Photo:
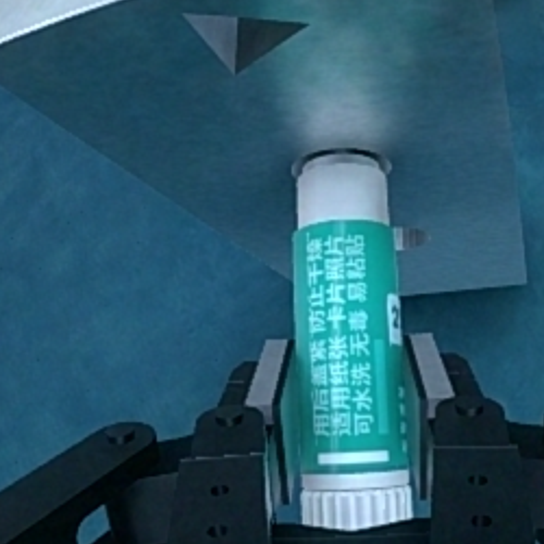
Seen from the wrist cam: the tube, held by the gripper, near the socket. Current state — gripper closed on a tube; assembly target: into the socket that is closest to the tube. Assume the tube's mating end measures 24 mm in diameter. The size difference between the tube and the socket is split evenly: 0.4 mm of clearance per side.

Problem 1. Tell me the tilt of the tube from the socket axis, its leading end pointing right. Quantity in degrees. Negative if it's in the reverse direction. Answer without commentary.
0
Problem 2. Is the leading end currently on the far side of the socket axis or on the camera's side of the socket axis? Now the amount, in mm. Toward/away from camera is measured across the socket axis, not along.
Camera's side, 4.0 mm
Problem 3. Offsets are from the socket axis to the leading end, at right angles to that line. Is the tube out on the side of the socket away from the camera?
No
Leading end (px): (341, 168)
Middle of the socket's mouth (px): (341, 169)
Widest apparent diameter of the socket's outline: 100 px
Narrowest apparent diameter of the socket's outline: 40 px
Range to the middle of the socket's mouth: 17.2 cm
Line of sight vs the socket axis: 66°
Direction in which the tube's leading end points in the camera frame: [-0.05, -0.98, 0.19]
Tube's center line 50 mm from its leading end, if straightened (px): (348, 375)
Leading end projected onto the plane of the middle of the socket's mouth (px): (340, 163)
